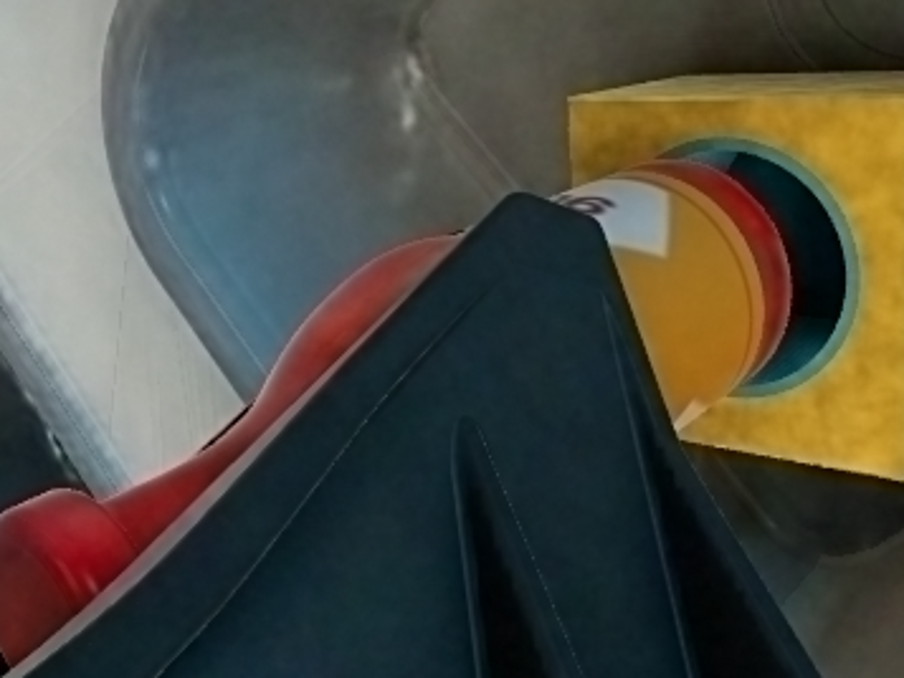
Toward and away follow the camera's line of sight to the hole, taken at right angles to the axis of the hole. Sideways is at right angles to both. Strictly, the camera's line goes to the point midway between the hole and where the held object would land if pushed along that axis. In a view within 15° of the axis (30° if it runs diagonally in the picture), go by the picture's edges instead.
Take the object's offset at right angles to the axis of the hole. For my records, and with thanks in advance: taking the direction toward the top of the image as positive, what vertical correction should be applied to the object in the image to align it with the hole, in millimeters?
-2.4 mm
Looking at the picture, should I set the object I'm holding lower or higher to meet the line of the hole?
lower
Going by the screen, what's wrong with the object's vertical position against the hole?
It's high
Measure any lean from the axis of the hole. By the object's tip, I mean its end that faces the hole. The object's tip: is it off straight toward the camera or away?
Toward, by 5°.
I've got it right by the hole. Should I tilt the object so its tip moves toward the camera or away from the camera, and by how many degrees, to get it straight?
Tip away from the camera, 5°
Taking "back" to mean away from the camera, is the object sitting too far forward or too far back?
too far back
